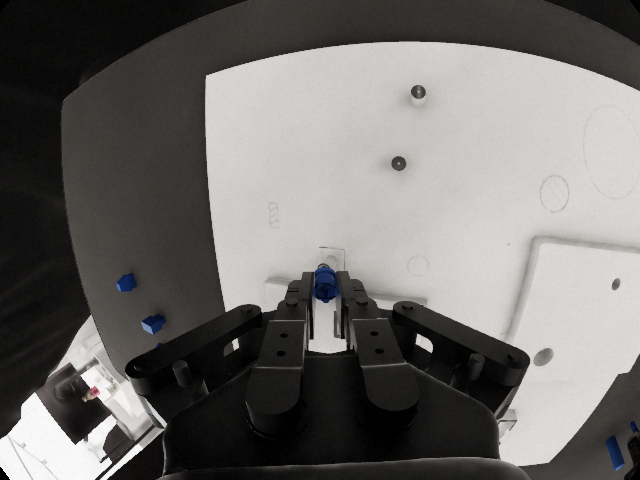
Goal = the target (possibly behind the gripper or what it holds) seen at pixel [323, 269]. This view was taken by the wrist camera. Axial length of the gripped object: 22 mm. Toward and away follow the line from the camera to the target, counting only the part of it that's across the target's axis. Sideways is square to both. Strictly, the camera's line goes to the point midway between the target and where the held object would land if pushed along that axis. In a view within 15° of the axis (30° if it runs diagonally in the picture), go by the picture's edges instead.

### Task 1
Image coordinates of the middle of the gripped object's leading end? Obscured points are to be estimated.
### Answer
(324, 276)

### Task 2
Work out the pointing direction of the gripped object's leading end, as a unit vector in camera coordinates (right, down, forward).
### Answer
[-0.01, -0.48, 0.88]

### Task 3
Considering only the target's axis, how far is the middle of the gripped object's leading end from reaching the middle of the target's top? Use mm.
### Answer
4.1 mm

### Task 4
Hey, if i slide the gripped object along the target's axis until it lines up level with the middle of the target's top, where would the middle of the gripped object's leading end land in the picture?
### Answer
(326, 273)

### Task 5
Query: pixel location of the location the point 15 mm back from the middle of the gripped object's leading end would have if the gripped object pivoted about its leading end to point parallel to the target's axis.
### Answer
(315, 287)

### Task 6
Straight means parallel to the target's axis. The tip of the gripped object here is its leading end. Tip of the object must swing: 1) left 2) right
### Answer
2

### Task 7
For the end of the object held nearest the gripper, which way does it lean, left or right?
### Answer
right

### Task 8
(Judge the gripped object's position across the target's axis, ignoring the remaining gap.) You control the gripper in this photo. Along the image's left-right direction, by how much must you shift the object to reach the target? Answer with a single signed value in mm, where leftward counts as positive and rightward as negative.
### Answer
+3.0 mm

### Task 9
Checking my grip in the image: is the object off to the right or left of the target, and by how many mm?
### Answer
Right, 3.0 mm

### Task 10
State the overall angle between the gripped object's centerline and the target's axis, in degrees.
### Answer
23

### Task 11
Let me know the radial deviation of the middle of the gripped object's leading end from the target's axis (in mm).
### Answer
3.1
